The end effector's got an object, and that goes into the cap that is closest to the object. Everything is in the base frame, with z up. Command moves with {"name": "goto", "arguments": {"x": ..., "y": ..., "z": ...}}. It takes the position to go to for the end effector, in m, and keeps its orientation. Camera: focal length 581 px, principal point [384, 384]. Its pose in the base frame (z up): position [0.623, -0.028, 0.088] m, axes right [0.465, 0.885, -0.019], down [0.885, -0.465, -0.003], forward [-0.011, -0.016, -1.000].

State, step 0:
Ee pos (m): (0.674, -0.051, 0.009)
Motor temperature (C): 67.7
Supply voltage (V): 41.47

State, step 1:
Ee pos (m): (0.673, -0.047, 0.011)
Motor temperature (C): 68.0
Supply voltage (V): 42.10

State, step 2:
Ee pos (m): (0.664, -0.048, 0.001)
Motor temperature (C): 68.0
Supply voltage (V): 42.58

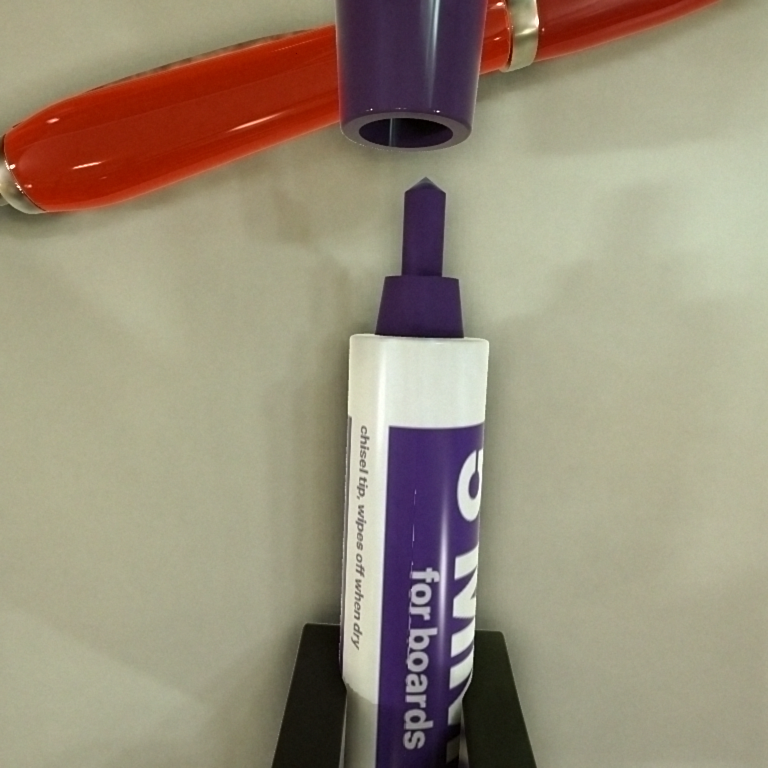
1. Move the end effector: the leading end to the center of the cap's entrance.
{"name": "goto", "arguments": {"x": 0.658, "y": -0.048, "z": 0.001}}

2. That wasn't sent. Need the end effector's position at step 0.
(0.674, -0.051, 0.009)

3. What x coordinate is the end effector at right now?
0.664 m

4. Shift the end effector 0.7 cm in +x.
{"name": "goto", "arguments": {"x": 0.671, "y": -0.048, "z": 0.001}}
